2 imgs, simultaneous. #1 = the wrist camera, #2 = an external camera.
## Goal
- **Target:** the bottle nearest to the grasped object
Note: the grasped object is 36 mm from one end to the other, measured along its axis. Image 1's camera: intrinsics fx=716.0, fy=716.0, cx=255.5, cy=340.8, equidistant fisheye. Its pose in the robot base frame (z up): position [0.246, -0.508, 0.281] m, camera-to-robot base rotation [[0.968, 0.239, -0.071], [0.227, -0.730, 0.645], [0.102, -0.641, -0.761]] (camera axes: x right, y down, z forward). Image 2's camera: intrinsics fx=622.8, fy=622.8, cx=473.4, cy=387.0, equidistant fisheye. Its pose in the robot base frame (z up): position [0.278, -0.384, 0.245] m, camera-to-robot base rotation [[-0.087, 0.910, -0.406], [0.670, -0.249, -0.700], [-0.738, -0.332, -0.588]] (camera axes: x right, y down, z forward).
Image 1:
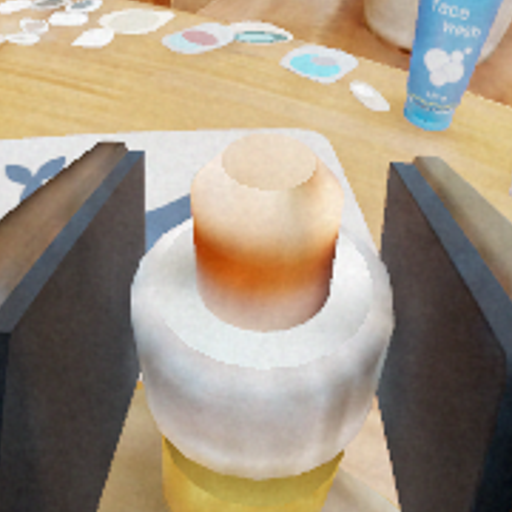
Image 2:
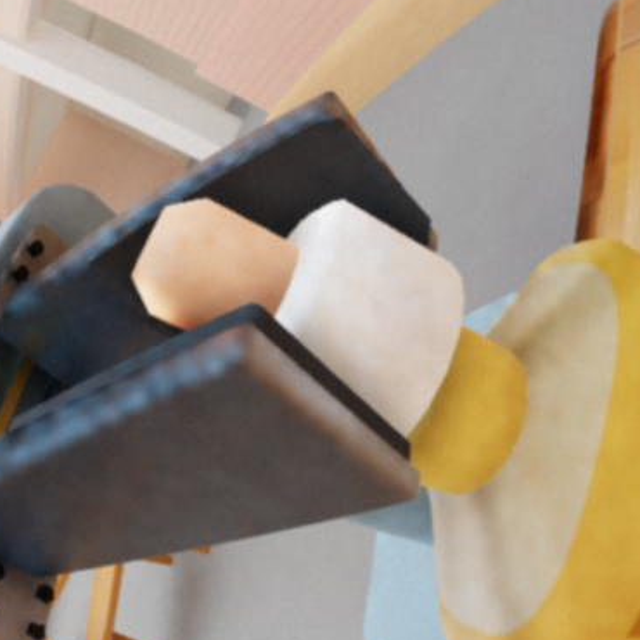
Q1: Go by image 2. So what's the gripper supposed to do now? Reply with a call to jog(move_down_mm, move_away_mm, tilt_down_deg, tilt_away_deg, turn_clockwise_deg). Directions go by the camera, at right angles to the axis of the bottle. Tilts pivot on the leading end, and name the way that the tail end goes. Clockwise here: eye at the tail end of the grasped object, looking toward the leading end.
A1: jog(3.3, 4.0, 2, -5, 0)
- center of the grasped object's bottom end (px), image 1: x=259, y=376
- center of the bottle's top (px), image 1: x=255, y=424
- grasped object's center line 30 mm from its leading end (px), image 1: x=267, y=207
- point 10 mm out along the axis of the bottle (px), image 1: x=263, y=379
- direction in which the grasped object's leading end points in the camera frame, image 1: [-0.02, 0.62, 0.79]
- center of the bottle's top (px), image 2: x=392, y=386
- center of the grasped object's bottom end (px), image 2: x=392, y=361
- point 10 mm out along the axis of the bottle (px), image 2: x=334, y=362
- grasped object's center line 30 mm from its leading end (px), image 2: x=192, y=262
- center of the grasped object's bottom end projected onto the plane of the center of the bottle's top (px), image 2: x=414, y=370
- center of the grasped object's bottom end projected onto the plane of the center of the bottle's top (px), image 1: x=256, y=393

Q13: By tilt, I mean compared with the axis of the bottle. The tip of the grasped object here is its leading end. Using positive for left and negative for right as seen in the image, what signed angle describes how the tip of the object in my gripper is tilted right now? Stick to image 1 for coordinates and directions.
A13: -4°

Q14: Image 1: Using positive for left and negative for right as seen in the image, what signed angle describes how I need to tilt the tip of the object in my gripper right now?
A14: 4°
